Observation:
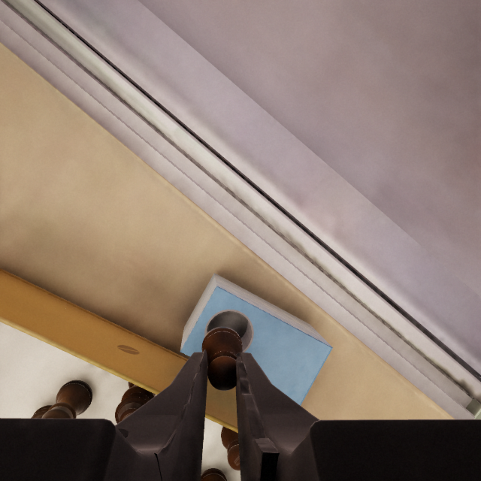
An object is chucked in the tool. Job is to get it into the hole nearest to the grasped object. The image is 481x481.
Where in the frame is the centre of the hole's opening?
(229, 333)
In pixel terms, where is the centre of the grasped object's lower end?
(221, 343)
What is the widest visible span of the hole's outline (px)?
46 px
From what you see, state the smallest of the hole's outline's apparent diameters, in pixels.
44 px
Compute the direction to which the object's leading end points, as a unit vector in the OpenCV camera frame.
[-0.08, -0.18, 0.98]
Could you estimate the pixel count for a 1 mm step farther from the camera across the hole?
2.2
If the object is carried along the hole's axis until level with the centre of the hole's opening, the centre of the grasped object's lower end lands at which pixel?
(220, 331)
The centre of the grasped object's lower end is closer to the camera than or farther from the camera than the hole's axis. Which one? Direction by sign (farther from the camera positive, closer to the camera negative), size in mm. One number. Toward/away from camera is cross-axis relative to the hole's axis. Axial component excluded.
-1.9
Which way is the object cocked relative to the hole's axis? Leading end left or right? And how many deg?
right, 2°
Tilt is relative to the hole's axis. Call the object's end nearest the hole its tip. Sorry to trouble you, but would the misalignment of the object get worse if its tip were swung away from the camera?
No
